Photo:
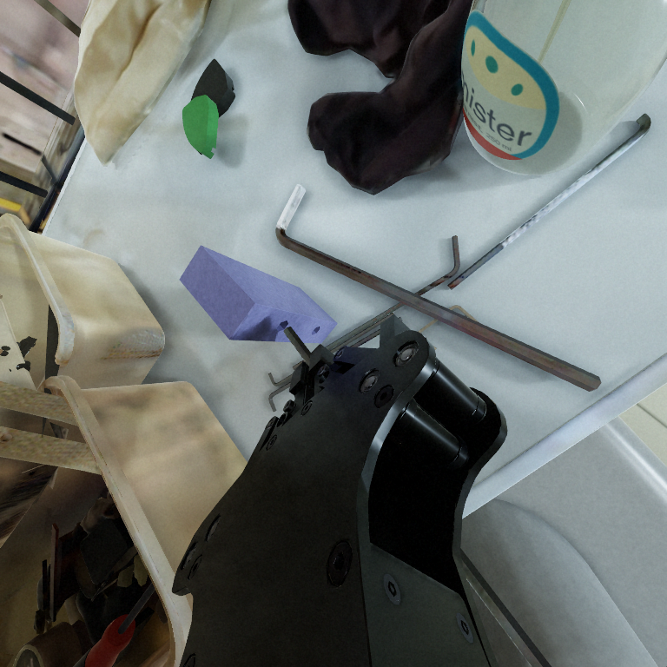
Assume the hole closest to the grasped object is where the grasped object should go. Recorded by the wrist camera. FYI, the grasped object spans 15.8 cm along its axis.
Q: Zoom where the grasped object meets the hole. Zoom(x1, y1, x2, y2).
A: zoom(240, 280, 340, 380)
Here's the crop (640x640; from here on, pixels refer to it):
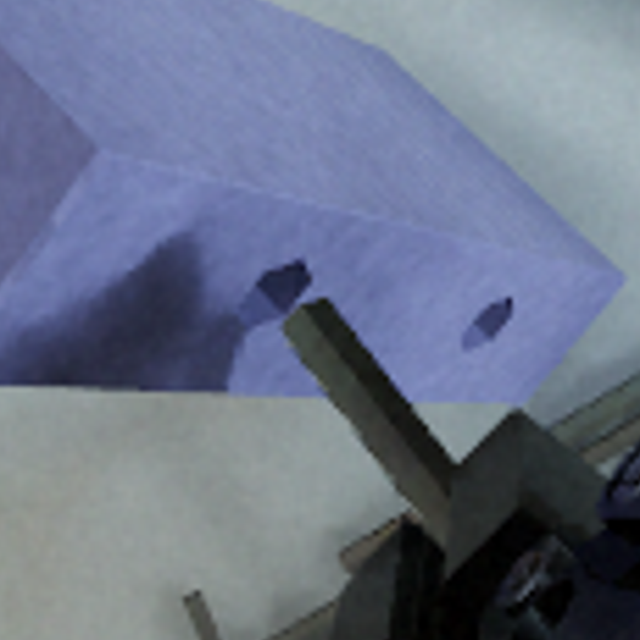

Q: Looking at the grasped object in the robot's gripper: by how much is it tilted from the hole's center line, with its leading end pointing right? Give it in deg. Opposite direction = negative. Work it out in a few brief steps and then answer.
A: Leading end at (305, 317)
10 mm back along its center line: (372, 405)
If it were straight, that would be at (385, 400)
The difference has a component of 12.9 px left
At about 12.89 px/mm, that's 12.9 / 12.89 = 1.0 mm
Its rear end leans asin(1.0 / 10) = 6° that way, so its leading end points right
Final answer: 6

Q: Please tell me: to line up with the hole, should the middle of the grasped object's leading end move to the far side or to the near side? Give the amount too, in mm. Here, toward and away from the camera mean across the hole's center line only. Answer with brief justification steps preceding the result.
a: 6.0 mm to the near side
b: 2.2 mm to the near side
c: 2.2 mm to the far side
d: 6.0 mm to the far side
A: Leading end at (305, 317), hole at (274, 295)
Gap along the axis ≈ 6.4 mm
Pushed straight in, it lands at (255, 266)
Its miss has a component of 34.2 px to the near side
Scale that way ≈ 5.72 px/mm
Offset = 34.2 / 5.72 = 6.0 mm
Final answer: d

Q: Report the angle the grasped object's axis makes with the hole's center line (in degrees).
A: 7°
